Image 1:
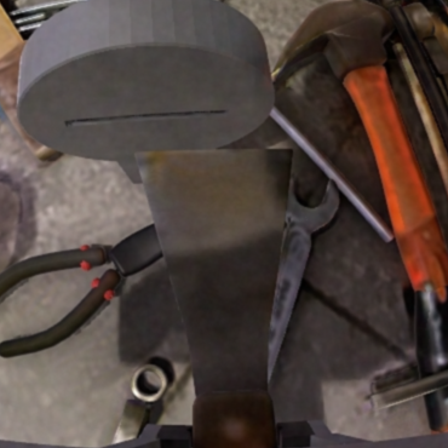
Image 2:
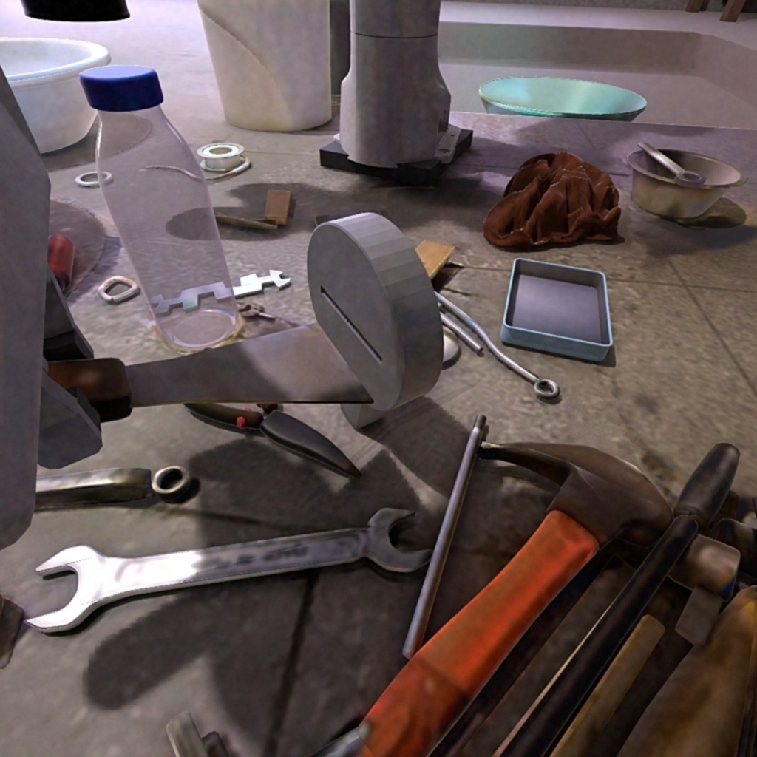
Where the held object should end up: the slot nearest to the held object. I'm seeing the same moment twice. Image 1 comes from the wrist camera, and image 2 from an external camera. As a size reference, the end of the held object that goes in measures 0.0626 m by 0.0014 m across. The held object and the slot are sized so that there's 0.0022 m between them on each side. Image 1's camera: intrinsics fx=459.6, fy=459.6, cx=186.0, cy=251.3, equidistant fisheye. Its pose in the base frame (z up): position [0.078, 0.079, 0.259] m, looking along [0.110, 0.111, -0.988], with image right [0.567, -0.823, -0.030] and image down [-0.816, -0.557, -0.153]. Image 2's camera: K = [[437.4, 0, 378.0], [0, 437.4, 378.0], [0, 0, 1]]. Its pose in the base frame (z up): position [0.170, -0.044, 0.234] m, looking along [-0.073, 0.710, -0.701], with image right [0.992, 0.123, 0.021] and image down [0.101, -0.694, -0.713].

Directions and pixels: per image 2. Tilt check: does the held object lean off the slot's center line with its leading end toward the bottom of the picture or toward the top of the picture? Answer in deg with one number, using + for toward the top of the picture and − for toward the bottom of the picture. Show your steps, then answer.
Leading end at (343, 359)
50 mm back along its center line: (241, 372)
If it were straight, that would be at (245, 398)
The difference has a component of 25.4 px toward the top of the picture
At about 2.31 px/mm, that's 25.4 / 2.31 = 11.0 mm
Its back end leans asin(11.0 / 50) = 13° that way, so its leading end points toward the bottom of the picture
Answer: -13
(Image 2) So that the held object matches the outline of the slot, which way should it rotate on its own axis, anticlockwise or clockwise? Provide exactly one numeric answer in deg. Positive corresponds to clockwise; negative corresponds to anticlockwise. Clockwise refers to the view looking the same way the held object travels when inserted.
+3
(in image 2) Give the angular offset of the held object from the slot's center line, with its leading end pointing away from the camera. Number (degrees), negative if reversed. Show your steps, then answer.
If it were straight, the held object would be seen about 70° from end-on
It's seen about 61° from end-on
Its back end leans 70 - 61 = 9° nearer to the camera, so its leading end points further from the camera
Answer: +9
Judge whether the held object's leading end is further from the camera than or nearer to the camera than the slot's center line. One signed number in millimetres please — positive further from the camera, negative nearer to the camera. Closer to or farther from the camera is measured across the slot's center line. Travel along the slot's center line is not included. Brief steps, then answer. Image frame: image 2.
Image 2: leading end at (343, 359), slot at (348, 322)
Image 1: leading end at (214, 149), slot at (146, 117)
Let g be the gap along the axis, d the offset away from image 2's camera, and s the offset downward in image 2
s ≈ 16.7 mm
In image 2 it looks 8.4 mm out along the axis: 0.93 g + 0.38 d - 0.01 s = 8.4
In image 1 it looks 25.9 mm across the axis (right is positive): -0.67 d + 0.74 s = 25.9
Solving: g = 17.5 mm, d = -20.2 mm
Answer: -20.2
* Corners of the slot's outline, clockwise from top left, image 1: (63, 120), (228, 110), (226, 116), (66, 126)
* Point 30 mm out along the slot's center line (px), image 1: (150, 186)
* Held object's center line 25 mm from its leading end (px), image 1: (219, 204)
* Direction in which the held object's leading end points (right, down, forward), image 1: [-0.04, -0.91, 0.42]
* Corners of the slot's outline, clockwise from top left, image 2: (320, 284), (382, 358), (381, 366), (320, 292)
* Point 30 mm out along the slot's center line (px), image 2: (298, 340)
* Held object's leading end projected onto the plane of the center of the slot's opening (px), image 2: (374, 347)
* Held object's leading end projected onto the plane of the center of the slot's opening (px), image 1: (210, 110)
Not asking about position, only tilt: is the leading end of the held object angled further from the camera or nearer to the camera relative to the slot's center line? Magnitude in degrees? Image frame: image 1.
16° further
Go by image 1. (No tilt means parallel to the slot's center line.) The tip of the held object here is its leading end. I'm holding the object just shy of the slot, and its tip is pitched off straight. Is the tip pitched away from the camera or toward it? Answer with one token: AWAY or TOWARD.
AWAY
